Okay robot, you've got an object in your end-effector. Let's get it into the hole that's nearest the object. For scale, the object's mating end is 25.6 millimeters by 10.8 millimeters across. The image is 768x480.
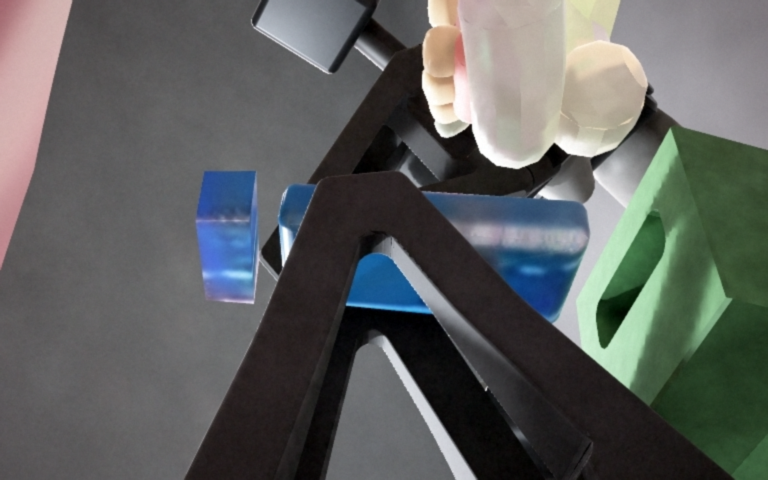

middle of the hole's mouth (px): (628, 280)
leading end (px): (574, 264)
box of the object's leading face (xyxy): [553, 197, 599, 328]
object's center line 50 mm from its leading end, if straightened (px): (298, 195)
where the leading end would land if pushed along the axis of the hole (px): (632, 279)
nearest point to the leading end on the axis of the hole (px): (570, 266)

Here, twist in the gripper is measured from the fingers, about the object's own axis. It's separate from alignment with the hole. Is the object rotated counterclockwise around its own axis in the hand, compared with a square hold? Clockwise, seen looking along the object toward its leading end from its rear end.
yes

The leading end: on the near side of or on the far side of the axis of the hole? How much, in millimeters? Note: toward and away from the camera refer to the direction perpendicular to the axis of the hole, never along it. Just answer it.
near side, 1.8 mm

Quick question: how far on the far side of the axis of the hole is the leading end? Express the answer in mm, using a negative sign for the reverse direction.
-1.8

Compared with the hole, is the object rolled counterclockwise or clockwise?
clockwise

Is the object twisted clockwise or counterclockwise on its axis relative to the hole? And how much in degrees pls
clockwise, 8°

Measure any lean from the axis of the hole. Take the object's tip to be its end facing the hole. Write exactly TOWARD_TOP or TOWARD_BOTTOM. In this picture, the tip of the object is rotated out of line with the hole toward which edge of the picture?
TOWARD_TOP

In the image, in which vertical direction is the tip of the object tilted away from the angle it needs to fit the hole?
Up
